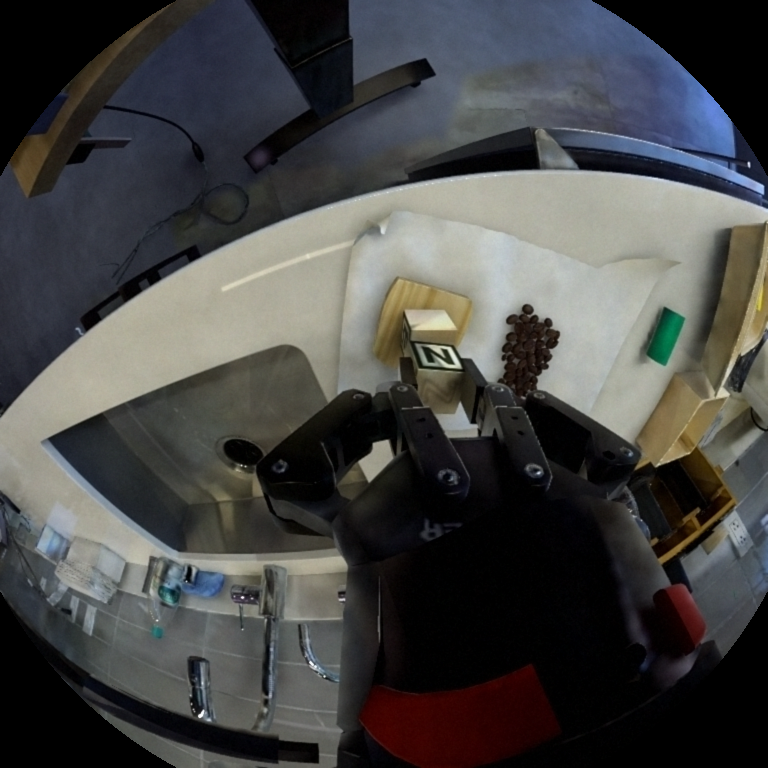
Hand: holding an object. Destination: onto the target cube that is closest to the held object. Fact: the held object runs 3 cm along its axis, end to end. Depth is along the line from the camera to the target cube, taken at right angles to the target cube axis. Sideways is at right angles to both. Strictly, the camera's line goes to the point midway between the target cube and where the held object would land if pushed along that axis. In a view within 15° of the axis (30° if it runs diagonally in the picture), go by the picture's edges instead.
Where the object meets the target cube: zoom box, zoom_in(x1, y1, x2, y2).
zoom_in(350, 300, 480, 430)
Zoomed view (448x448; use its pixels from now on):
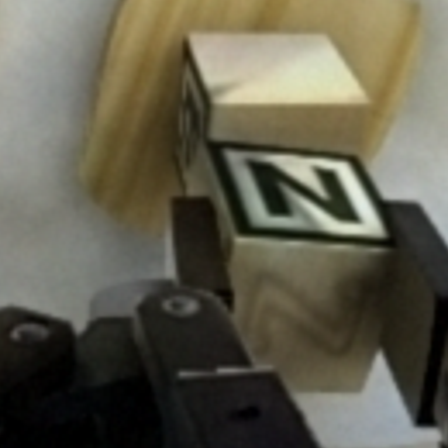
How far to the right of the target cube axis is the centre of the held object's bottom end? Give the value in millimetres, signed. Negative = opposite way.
-6.1
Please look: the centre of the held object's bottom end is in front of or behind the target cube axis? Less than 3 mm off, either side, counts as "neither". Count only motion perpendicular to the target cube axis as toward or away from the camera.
behind
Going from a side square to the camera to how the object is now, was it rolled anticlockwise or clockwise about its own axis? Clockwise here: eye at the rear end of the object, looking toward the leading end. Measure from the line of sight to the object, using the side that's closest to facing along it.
clockwise
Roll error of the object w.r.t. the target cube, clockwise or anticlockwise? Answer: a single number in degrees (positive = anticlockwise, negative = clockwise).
-6
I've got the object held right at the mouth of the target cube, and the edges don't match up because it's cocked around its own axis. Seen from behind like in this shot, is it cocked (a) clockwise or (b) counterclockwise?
a
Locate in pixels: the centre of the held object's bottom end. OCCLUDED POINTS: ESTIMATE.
(262, 215)
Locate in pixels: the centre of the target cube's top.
(281, 173)
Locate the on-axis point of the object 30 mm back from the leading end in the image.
(300, 321)
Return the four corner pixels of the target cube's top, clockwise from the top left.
(207, 100), (372, 102), (347, 240), (194, 242)
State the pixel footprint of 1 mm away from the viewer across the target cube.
4.6
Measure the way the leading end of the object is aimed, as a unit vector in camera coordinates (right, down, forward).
[-0.09, -0.61, 0.79]
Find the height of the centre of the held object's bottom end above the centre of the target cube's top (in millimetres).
4.0 mm
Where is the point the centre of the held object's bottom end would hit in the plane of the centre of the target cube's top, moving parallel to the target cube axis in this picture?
(258, 204)
